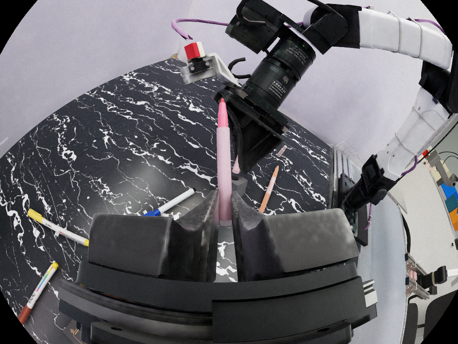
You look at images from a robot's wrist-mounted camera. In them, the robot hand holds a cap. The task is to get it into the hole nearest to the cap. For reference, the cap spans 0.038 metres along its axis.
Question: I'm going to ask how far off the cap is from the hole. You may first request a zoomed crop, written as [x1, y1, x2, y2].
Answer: [190, 130, 290, 230]
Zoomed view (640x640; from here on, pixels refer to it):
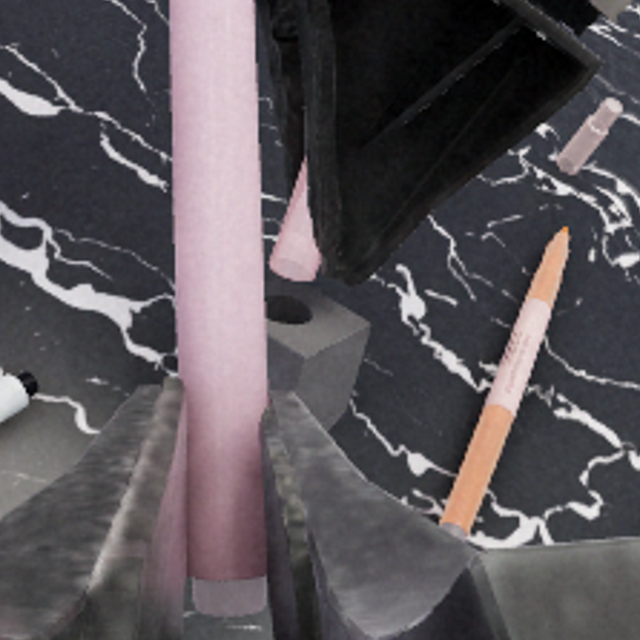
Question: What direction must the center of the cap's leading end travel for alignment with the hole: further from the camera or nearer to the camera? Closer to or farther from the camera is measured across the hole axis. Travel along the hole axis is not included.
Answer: nearer
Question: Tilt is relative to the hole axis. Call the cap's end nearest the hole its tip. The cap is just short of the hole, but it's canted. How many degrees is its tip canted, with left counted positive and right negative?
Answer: +6.4°
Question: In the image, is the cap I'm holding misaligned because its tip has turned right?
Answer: No
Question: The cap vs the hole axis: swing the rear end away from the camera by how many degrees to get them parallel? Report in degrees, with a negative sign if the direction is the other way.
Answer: -3.5
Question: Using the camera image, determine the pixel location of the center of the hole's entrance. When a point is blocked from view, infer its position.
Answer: (285, 309)
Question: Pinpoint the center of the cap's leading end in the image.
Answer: (291, 269)
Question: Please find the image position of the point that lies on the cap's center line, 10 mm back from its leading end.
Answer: (304, 234)
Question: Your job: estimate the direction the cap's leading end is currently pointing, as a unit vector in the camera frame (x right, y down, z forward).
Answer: [-0.30, 0.85, 0.43]
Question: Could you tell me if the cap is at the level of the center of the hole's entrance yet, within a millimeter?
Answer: no
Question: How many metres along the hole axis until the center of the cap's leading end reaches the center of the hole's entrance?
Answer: 0.008 m
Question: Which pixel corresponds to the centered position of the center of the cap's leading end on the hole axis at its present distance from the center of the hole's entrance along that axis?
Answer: (291, 281)
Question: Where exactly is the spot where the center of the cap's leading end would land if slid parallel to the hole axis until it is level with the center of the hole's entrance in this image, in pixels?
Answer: (284, 296)
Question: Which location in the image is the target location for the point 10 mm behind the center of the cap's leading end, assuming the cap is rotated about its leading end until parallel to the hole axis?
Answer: (299, 233)
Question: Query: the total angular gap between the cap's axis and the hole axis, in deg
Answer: 7.3
